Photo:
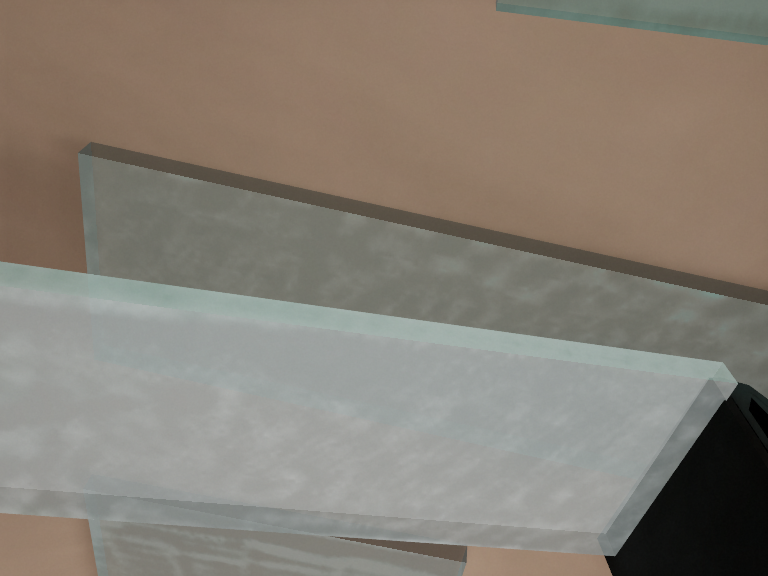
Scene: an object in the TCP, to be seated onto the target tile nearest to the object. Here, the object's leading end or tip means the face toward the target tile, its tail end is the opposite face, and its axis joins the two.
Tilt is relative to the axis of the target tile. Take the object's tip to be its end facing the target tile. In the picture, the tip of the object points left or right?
left
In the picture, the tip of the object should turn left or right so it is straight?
right
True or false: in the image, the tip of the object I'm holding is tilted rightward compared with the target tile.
False
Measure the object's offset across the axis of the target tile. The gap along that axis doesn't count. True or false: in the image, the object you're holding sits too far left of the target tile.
True
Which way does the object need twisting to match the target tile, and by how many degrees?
Counterclockwise, 4°
